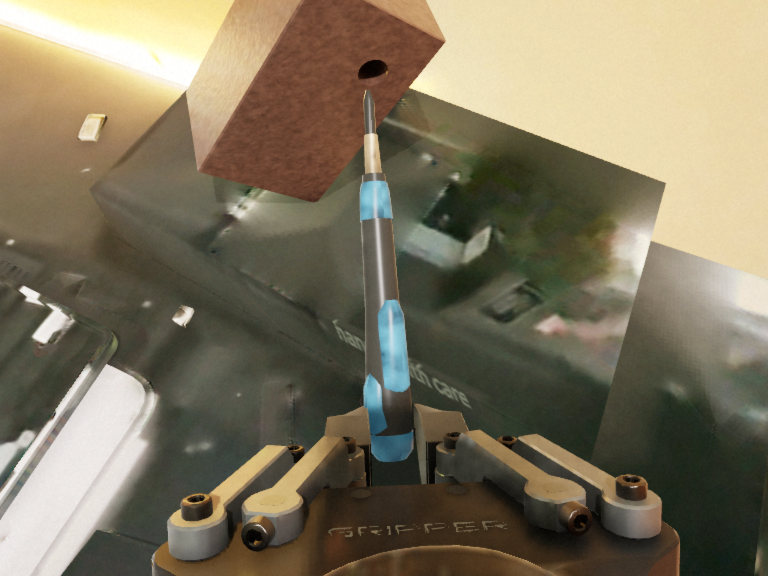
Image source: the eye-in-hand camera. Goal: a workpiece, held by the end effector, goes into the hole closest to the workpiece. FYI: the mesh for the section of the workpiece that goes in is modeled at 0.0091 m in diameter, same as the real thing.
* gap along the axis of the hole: 16.2 mm
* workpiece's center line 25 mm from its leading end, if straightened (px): [386, 140]

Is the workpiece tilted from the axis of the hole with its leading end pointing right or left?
right
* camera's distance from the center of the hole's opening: 25.6 cm

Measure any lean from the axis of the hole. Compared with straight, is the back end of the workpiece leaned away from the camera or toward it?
Away from the camera
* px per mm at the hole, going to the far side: 2.1
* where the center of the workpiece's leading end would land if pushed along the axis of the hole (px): [357, 61]

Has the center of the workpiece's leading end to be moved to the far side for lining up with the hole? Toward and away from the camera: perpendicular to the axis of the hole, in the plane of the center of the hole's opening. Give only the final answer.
yes

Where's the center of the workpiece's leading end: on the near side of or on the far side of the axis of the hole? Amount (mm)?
7.7 mm to the near side
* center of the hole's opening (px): [373, 72]
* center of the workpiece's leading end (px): [367, 90]
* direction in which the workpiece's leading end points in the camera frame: [-0.07, -1.00, 0.05]
